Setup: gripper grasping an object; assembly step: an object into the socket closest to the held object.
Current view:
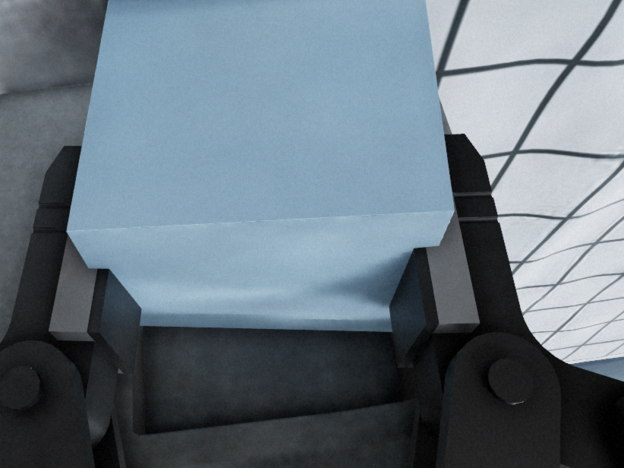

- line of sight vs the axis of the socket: 23°

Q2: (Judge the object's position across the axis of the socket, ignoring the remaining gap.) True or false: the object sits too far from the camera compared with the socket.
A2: True

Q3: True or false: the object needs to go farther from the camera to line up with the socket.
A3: False
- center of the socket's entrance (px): (261, 279)
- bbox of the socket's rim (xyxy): [129, 157, 425, 436]

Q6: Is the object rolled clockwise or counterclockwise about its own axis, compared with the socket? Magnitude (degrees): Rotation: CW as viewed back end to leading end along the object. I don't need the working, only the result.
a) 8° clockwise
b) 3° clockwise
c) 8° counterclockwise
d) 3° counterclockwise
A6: a
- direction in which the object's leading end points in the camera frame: [0.03, 0.47, 0.88]

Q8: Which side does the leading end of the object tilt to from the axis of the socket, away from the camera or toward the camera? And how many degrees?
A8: away, 4°

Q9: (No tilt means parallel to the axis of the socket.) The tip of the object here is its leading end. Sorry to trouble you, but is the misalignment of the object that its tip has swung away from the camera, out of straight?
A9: Yes
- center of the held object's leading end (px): (262, 204)
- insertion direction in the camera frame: [0.02, 0.53, 0.85]
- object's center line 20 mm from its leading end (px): (262, 154)
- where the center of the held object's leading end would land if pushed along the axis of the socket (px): (262, 214)
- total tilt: 4°
